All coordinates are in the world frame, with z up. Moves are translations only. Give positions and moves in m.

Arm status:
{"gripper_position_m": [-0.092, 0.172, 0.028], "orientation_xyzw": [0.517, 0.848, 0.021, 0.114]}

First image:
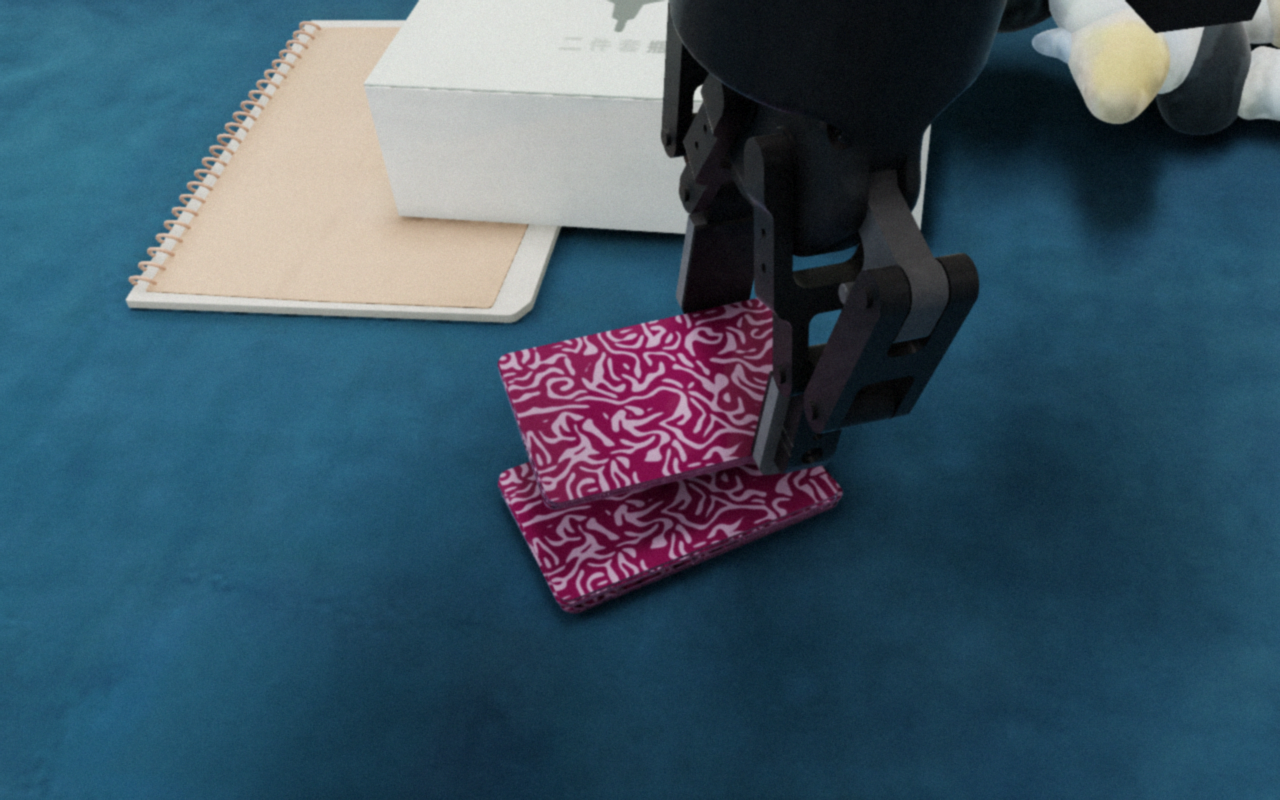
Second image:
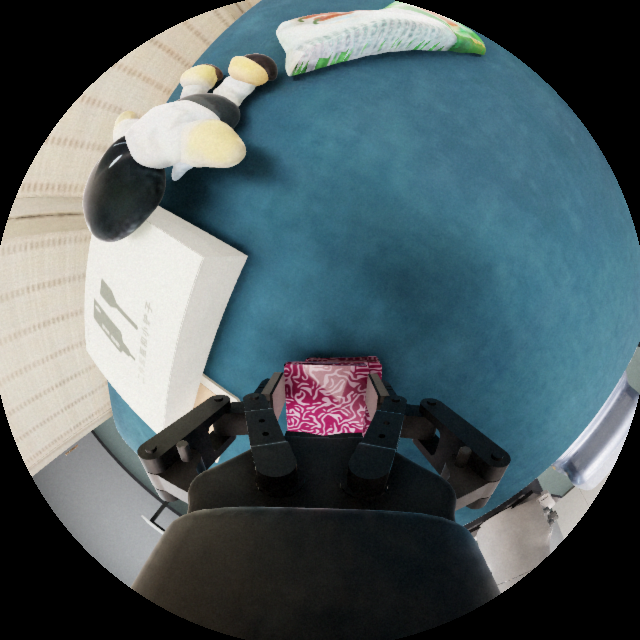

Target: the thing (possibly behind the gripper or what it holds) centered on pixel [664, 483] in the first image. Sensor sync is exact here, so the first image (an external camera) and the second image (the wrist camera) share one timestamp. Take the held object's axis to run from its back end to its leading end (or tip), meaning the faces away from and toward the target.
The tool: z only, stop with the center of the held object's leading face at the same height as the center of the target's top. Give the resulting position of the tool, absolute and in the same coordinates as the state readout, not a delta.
[-0.092, 0.172, 0.009]
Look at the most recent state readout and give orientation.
[0.517, 0.848, 0.021, 0.114]
